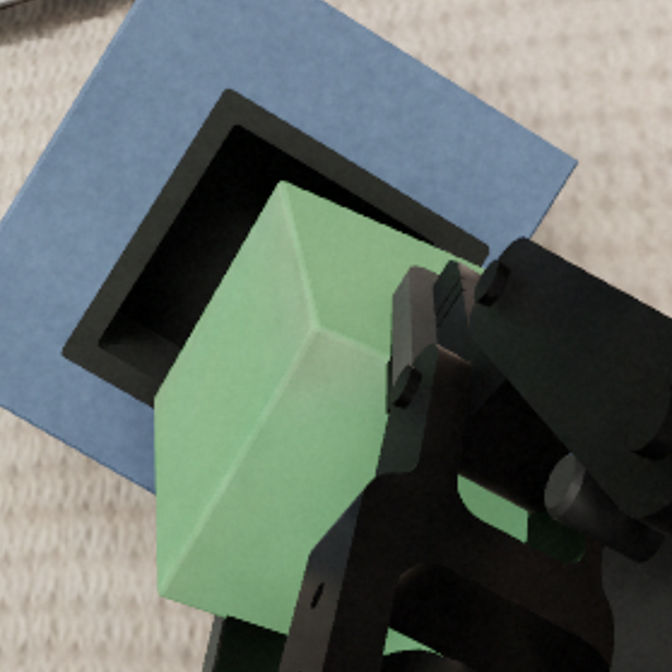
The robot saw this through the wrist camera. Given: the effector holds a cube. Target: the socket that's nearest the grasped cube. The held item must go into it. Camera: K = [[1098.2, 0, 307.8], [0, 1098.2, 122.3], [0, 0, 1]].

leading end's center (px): [334, 340]
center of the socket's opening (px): [277, 300]
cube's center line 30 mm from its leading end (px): [360, 441]
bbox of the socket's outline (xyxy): [96, 120, 457, 475]
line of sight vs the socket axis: 14°
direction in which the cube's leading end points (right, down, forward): [-0.12, -0.36, 0.93]
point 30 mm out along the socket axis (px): [284, 342]
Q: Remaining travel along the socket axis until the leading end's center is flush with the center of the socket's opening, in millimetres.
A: Unclear when looking along the axis: about 4 to 26 mm. A look from the side would settle it.
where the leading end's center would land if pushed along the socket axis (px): [329, 323]
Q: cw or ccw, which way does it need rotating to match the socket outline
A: cw
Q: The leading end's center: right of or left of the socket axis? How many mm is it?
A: right, 10 mm
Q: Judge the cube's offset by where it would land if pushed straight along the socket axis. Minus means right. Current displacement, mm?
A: -10 mm
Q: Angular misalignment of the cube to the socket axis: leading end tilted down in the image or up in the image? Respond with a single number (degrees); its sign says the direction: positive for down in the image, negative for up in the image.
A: -17
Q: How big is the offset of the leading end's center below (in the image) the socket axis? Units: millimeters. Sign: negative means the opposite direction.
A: 5
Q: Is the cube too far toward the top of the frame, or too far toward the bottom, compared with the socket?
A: Too far toward the bottom
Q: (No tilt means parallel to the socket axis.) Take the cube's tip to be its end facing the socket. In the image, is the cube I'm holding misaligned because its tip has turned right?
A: No
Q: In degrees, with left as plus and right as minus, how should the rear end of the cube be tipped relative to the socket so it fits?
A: +3°
